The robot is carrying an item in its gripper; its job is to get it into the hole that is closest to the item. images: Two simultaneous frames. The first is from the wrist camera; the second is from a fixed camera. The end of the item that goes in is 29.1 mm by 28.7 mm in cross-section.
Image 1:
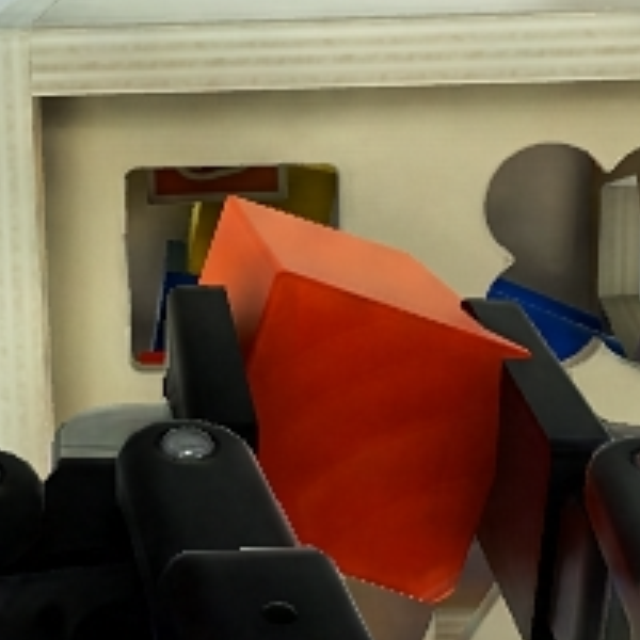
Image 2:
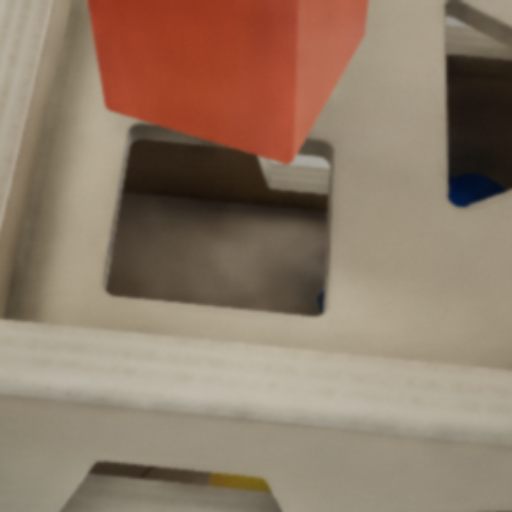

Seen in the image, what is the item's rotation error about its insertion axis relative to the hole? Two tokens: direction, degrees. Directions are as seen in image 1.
clockwise 20
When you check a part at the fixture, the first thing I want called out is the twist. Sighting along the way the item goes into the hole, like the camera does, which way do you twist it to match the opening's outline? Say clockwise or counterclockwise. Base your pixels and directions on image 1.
counterclockwise
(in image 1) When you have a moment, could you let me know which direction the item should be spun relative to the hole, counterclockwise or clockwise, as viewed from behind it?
Counterclockwise
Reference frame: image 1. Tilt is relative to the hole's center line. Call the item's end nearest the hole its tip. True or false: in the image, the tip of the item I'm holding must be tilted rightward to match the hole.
True
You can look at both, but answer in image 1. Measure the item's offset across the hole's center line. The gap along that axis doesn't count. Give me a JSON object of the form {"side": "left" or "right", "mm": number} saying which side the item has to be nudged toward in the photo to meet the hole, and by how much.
{"side": "left", "mm": 7.3}
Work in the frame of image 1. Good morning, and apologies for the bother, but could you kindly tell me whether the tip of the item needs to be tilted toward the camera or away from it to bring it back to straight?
Toward
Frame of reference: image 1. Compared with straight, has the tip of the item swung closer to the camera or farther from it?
farther
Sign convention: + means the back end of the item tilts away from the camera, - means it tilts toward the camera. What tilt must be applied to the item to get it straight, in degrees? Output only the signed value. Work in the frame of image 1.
+5
